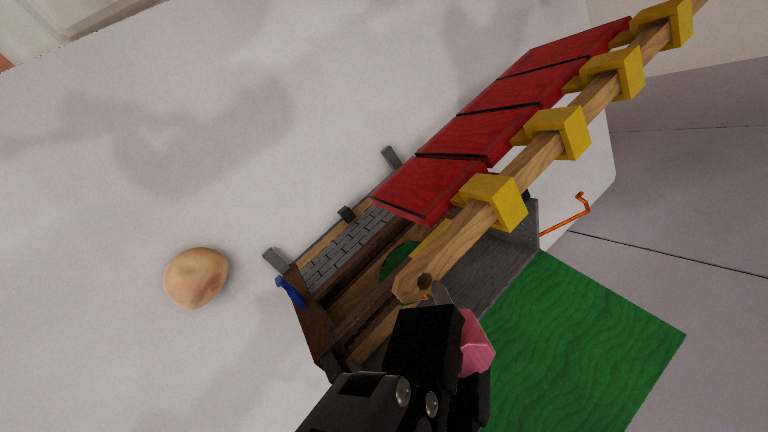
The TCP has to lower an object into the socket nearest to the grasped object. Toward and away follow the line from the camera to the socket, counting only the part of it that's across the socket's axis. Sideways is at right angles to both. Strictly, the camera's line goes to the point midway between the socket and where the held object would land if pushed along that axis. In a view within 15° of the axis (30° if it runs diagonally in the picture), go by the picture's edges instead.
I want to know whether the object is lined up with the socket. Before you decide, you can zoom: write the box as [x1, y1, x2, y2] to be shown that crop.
[400, 250, 500, 350]
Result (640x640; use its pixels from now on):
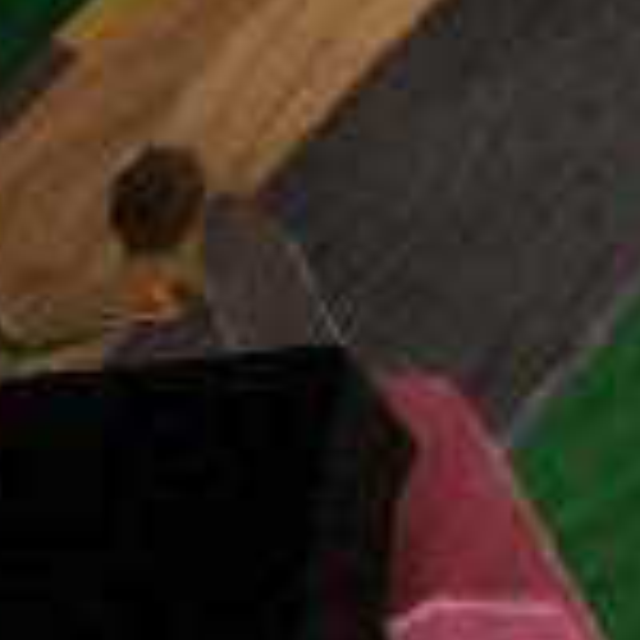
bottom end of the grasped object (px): (223, 207)
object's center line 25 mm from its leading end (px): (389, 576)
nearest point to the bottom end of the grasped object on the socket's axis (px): (202, 229)
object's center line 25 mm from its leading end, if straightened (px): (568, 434)
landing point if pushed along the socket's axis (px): (179, 178)

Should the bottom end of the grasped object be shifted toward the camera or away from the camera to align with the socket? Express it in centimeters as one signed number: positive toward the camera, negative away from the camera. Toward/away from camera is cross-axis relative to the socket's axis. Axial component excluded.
0.04

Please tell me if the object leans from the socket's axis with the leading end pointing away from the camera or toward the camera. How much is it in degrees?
away, 6 degrees

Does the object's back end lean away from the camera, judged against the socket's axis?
no

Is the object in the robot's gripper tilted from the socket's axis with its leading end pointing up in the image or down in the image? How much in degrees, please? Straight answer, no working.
up, 22 degrees

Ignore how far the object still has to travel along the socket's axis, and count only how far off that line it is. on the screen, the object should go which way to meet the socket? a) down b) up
a

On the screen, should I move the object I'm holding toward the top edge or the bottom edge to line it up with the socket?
bottom
